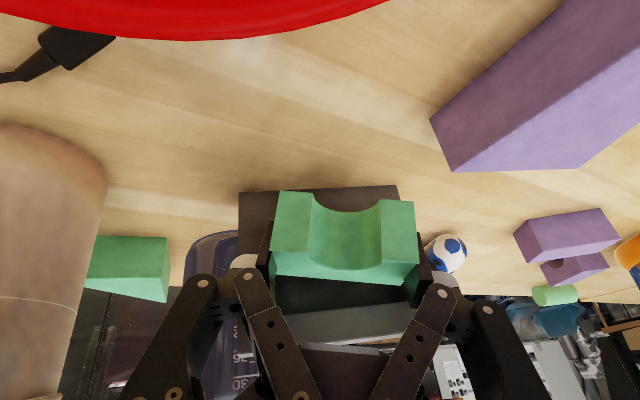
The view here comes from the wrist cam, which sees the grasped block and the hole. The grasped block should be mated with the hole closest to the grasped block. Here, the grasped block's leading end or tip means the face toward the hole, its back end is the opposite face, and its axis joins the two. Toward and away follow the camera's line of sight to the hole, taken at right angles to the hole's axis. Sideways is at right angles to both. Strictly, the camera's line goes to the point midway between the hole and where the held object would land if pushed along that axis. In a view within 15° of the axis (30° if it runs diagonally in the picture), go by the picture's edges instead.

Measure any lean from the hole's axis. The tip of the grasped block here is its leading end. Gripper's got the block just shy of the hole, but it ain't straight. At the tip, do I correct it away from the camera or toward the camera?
Toward
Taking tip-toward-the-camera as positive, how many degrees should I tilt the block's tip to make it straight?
1.9 degrees
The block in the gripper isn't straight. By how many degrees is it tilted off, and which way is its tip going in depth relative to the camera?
1.9°, tip away from the camera
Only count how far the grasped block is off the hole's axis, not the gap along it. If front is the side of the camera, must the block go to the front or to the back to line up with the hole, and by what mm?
To the front, 11 mm.
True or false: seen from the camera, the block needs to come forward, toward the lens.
True
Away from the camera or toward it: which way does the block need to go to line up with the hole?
toward
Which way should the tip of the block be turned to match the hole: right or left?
Left
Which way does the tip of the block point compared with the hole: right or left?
Right
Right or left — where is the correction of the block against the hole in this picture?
Right
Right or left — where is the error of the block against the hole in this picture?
Left
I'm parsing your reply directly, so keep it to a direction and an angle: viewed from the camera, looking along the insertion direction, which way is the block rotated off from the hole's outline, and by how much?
clockwise 12.0°
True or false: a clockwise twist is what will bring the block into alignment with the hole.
False
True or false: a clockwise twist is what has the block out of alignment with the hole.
True
